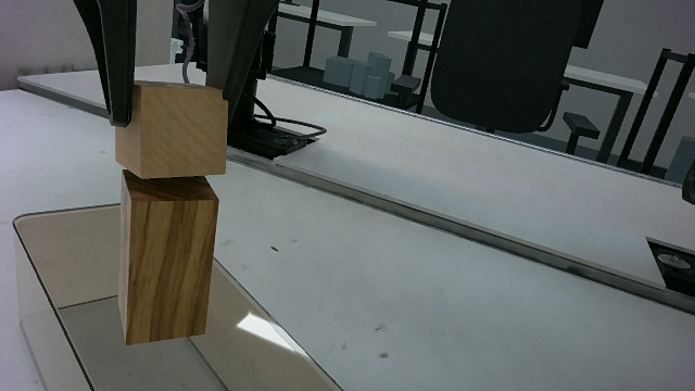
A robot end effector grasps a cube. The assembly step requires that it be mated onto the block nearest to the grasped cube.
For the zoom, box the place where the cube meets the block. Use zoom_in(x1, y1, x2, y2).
zoom_in(70, 20, 280, 230)
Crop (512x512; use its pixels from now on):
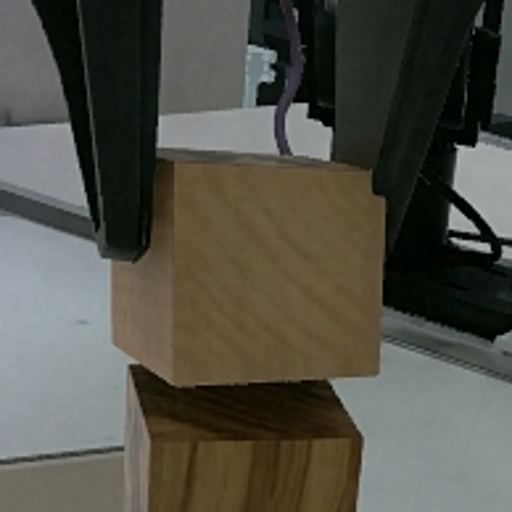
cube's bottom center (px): [244, 361]
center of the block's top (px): [243, 399]
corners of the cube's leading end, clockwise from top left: [110, 345], [301, 339], [380, 377], [173, 387]
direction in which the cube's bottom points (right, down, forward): [-0.09, 0.97, 0.23]
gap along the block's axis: 5.7 mm
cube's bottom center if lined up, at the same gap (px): [245, 363]
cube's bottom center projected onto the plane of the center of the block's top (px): [241, 397]
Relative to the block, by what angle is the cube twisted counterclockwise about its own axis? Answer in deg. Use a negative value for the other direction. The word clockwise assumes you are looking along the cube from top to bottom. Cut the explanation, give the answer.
9
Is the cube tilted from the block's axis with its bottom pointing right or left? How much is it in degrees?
right, 3 degrees
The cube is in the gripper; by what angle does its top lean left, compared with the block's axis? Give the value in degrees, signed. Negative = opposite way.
3
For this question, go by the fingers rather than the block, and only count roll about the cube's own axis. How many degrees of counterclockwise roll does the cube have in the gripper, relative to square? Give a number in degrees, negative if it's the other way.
9
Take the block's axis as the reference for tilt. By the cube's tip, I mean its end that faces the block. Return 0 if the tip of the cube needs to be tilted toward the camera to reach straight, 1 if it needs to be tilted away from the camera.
1
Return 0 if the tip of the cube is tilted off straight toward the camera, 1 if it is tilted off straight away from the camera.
0
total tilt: 10 degrees
